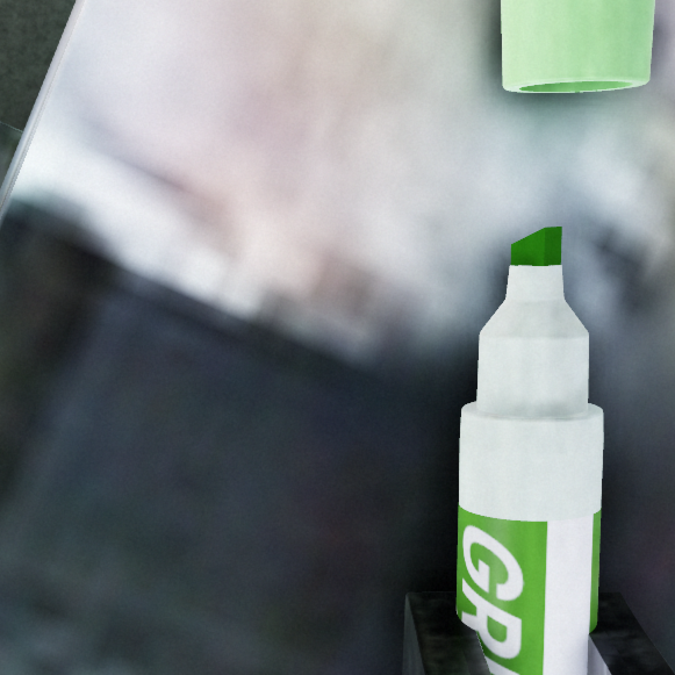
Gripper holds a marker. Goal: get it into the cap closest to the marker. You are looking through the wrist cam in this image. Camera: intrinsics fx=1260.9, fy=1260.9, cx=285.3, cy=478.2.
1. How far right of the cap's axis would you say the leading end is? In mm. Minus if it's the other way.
-3.7
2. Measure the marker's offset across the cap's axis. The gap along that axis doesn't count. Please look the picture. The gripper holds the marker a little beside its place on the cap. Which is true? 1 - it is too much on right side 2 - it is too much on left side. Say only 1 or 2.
2
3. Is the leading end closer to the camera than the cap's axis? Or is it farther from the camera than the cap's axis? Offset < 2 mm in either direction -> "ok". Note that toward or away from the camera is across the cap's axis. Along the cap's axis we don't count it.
Closer
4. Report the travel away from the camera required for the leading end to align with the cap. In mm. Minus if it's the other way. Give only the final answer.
8.9
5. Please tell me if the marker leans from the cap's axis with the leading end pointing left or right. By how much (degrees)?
1 degree right
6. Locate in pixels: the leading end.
[540, 226]
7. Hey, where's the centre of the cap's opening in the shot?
[575, 86]
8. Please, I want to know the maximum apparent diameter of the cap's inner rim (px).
114
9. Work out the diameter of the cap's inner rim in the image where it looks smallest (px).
10
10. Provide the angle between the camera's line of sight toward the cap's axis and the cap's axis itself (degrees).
85
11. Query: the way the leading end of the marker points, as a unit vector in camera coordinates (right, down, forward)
[-0.02, -0.98, -0.22]
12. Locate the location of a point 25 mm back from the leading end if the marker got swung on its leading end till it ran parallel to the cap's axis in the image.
[537, 437]
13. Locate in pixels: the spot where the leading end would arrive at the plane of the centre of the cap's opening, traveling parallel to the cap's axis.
[543, 81]
